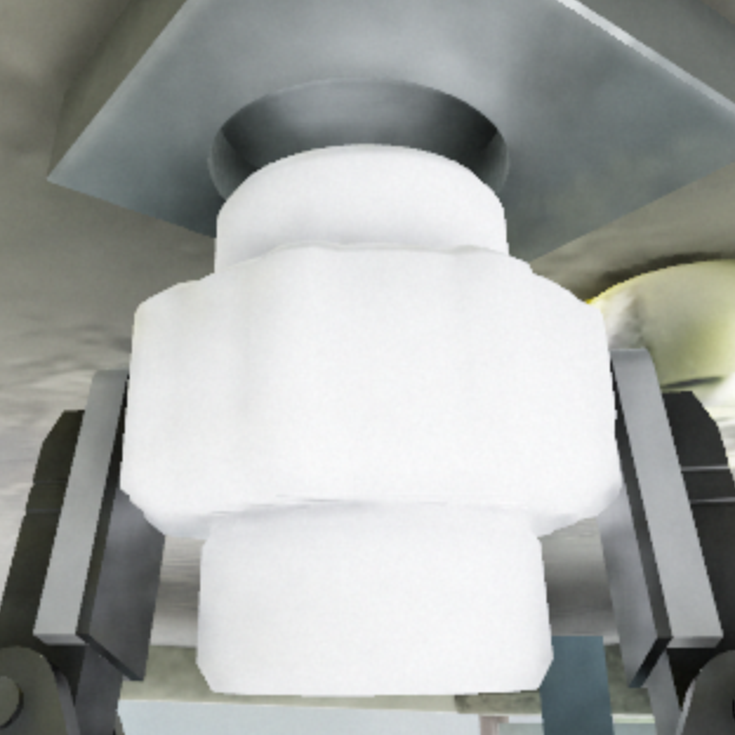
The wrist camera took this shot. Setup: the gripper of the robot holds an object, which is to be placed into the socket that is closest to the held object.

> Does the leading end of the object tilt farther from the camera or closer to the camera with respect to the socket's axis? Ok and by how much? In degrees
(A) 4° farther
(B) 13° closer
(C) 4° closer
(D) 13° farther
C

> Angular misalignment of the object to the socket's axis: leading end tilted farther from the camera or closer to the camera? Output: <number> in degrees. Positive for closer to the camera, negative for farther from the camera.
+4

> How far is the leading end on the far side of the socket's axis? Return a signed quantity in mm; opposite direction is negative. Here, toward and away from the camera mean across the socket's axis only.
+4

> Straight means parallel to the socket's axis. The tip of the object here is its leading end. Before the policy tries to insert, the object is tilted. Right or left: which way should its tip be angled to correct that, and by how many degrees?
Right, 2 degrees

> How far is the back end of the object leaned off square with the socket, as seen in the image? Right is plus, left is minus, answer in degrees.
2°

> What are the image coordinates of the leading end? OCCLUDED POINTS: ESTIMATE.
[359, 212]

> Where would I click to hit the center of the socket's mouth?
[357, 174]

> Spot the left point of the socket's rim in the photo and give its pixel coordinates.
[209, 173]

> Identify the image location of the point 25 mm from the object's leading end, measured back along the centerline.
[364, 369]

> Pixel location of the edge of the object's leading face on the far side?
[358, 266]

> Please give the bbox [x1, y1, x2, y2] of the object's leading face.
[225, 140, 494, 266]

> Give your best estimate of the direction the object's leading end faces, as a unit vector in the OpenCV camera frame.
[-0.01, -0.91, 0.42]

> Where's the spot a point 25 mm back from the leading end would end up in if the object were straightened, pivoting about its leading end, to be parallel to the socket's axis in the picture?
[358, 366]

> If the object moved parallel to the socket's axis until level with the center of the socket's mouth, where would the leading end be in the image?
[359, 189]

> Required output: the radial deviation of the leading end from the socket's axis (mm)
4
